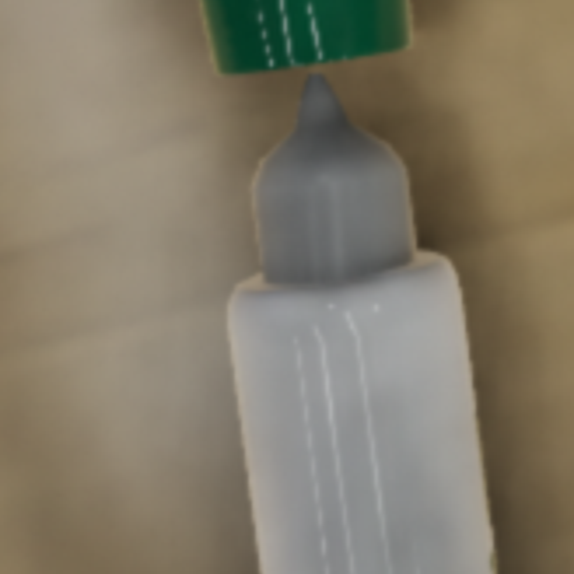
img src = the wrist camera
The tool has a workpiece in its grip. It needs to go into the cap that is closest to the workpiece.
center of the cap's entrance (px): [315, 61]
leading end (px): [315, 73]
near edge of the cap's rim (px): [315, 63]
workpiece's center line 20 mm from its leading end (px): [349, 333]
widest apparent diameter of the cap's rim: 180 px
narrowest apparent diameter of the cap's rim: 5 px
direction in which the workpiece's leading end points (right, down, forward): [-0.12, -0.99, -0.04]
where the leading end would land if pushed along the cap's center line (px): [313, 62]
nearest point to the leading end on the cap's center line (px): [317, 72]
